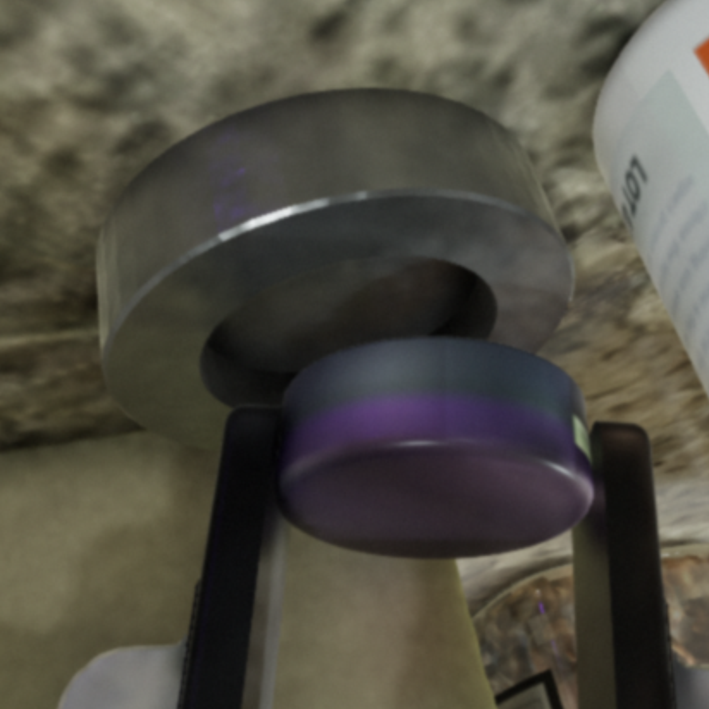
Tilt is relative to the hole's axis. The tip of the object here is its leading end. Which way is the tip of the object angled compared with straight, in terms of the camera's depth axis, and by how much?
Away from the camera, 2°
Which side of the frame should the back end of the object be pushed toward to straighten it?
Right
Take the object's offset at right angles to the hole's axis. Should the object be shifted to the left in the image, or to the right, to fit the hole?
It should be shifted to the left.
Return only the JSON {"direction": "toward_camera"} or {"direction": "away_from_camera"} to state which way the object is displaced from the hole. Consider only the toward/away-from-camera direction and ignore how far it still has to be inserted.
{"direction": "away_from_camera"}
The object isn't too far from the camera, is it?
Yes, it is.
